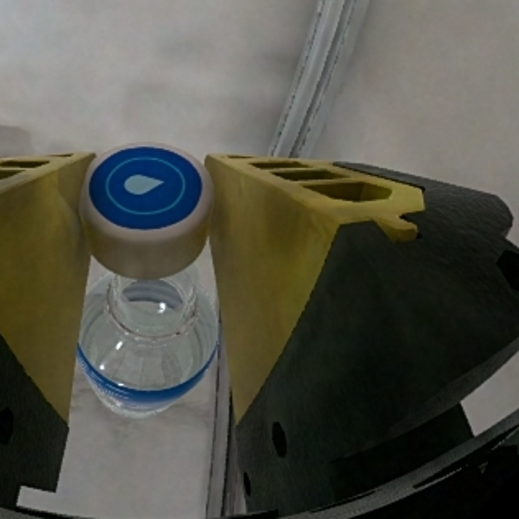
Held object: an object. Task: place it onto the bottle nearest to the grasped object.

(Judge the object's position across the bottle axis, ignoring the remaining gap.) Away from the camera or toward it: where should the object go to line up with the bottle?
Toward it
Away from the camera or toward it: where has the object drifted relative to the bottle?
Away from it
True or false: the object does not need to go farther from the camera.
True
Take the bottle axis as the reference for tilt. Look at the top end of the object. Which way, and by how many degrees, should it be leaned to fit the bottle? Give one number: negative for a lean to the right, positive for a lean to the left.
-4°
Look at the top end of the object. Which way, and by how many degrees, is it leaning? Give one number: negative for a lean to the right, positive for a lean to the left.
+4°
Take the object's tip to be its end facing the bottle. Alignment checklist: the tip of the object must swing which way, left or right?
left
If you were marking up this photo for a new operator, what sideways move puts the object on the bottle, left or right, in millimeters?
Right, 4.9 mm
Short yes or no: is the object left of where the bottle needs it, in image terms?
Yes
